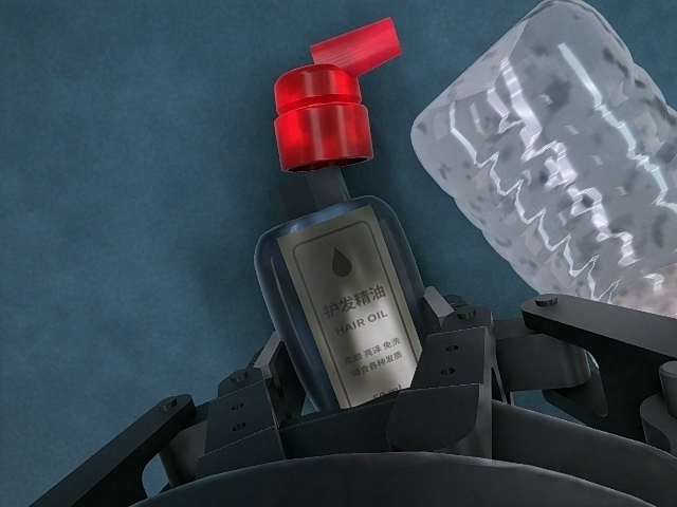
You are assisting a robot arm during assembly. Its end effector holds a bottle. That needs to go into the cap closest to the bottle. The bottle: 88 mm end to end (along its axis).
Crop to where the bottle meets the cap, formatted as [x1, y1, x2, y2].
[140, 50, 500, 410]
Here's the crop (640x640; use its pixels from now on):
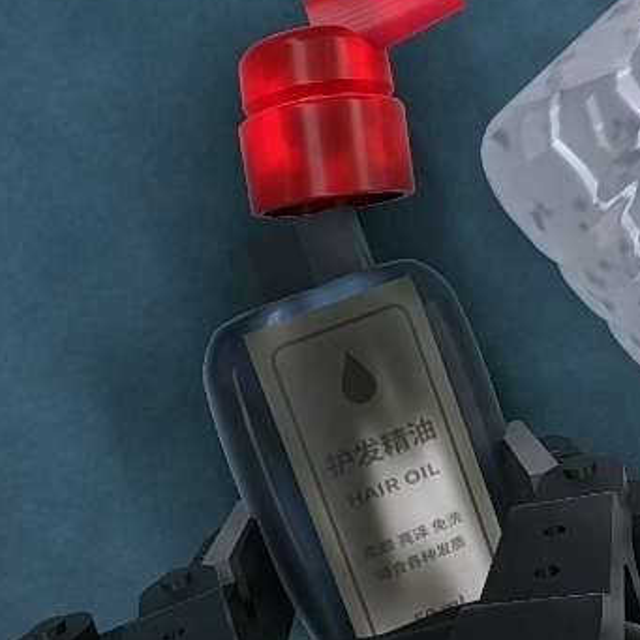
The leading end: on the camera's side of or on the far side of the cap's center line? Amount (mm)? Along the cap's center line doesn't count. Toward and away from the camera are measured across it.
Can't tell exactly from this view: somewhere between 12 mm to the camera's side and 3 mm to the far side. I'd look again from closer, or from another side.
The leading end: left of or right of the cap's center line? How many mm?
Left, 9 mm
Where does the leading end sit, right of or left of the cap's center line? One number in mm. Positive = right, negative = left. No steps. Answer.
-9
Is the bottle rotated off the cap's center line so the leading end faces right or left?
Left
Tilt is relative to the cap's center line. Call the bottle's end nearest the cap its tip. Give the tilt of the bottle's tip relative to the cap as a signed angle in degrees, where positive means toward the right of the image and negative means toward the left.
-11°
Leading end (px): (289, 228)
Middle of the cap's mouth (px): (334, 204)
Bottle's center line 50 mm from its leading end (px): (377, 468)
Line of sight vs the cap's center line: 84°
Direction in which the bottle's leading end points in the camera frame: [-0.34, -0.93, -0.11]
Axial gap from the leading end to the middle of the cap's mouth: 3 mm
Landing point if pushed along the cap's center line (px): (287, 211)
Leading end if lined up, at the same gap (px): (336, 221)
